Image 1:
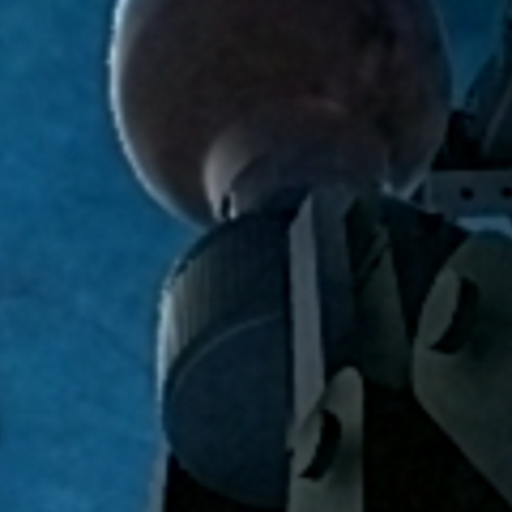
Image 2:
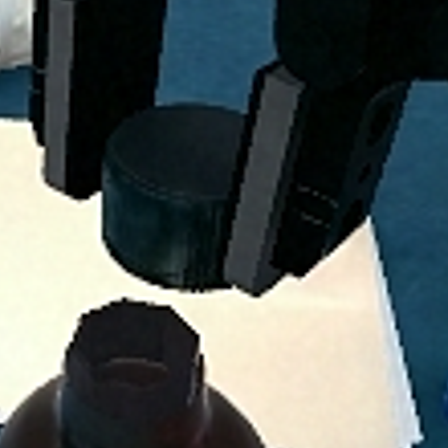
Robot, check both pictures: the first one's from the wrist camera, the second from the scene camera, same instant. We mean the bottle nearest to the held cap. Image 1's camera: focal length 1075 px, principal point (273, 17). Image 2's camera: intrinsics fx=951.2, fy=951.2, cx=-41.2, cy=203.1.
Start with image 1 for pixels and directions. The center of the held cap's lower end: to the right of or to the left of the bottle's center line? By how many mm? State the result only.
Left, 5 mm

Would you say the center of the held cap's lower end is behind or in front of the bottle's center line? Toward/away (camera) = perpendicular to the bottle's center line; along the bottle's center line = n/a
In front

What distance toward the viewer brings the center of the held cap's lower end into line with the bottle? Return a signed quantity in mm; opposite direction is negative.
-8

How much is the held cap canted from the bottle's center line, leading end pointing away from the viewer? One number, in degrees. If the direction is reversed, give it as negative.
1
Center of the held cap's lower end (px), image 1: (281, 306)
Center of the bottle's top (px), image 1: (310, 242)
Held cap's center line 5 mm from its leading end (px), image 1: (284, 332)
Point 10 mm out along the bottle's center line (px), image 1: (317, 285)
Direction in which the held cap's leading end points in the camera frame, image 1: [-0.06, -0.39, 0.92]
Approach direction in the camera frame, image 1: [-0.07, -0.41, 0.91]
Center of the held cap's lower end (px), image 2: (186, 235)
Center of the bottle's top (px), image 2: (135, 342)
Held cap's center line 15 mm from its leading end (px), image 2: (194, 165)
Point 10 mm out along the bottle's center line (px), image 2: (136, 304)
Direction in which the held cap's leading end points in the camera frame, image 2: [0.06, 0.79, 0.61]
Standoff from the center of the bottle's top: 23 mm
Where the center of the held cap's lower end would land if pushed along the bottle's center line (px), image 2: (179, 326)
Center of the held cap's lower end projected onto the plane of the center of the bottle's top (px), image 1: (268, 203)

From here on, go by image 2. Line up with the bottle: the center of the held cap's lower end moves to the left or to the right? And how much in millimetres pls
Left, 8 mm

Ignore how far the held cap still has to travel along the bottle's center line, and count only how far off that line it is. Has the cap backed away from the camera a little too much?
Yes
